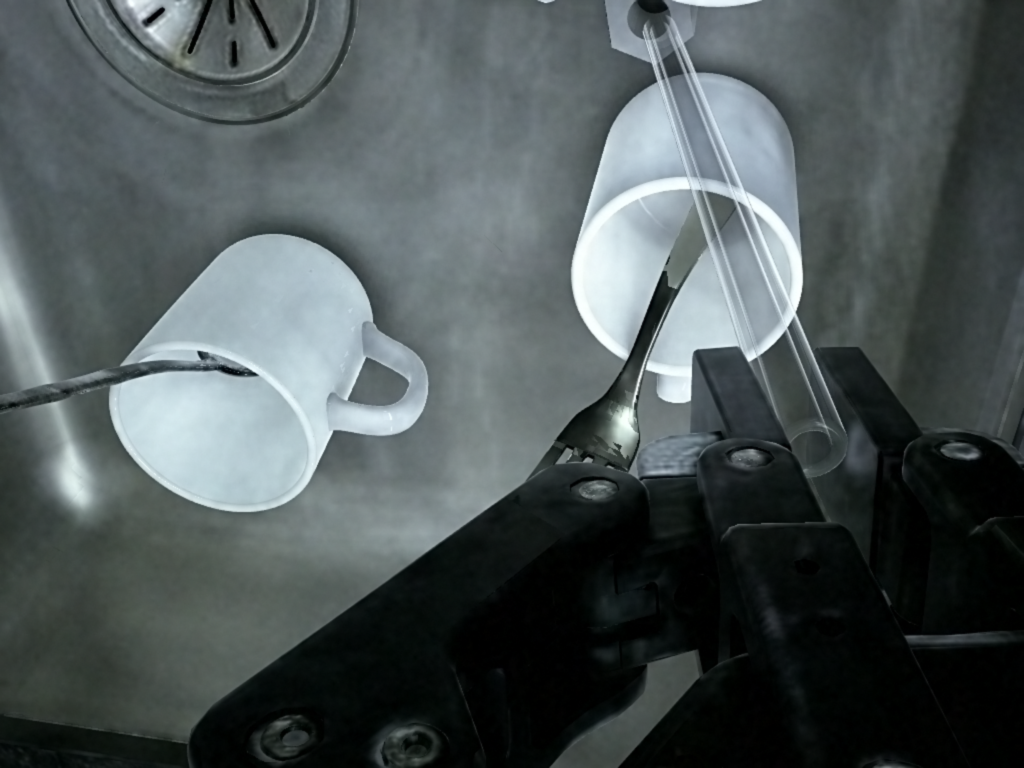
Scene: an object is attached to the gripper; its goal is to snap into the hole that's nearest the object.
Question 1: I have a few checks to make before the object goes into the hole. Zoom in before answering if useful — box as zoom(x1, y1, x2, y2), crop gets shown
zoom(590, 0, 720, 130)
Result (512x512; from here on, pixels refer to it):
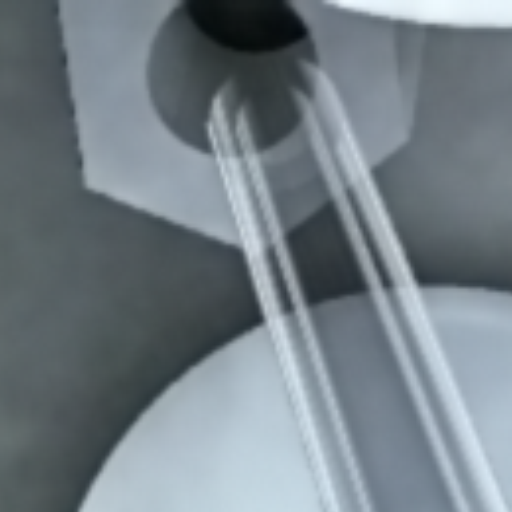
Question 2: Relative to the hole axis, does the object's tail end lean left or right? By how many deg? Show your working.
Leading end at (275, 124)
50 mm back along its center line: (350, 333)
If it were straight, that would be at (220, 369)
The difference has a component of 117.7 px right
At about 15.2 px/mm, that's 117.7 / 15.2 = 7.7 mm
Its tail end leans asin(7.7 / 50) = 9° that way, so its leading end points left
Answer: 9 degrees right
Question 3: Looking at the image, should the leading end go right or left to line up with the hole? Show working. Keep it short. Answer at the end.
Leading end at (275, 124), hole at (232, 72)
Gap along the axis ≈ 1.0 mm
Pushed straight in, it lands at (276, 119)
Its miss has a component of 54.0 px right
Scale that way ≈ 13.25 px/mm
Offset = 54.0 / 13.25 = 4.1 mm
Answer: left
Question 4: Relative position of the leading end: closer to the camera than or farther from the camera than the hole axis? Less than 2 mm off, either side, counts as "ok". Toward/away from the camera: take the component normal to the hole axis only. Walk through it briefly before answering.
Leading end at (275, 124), hole at (232, 72)
Gap along the axis ≈ 1.0 mm
Pushed straight in, it lands at (276, 119)
Its miss has a component of 37.0 px farther from the camera
Scale that way ≈ 13.35 px/mm
Offset = 37.0 / 13.35 = 2.8 mm
Answer: farther
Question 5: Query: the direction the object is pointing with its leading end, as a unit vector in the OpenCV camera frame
[0.02, -0.55, 0.84]
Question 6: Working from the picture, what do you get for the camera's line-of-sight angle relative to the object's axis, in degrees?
16
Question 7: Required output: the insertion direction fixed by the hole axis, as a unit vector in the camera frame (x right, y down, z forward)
[0.18, -0.58, 0.79]
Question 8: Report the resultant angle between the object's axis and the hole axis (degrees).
10
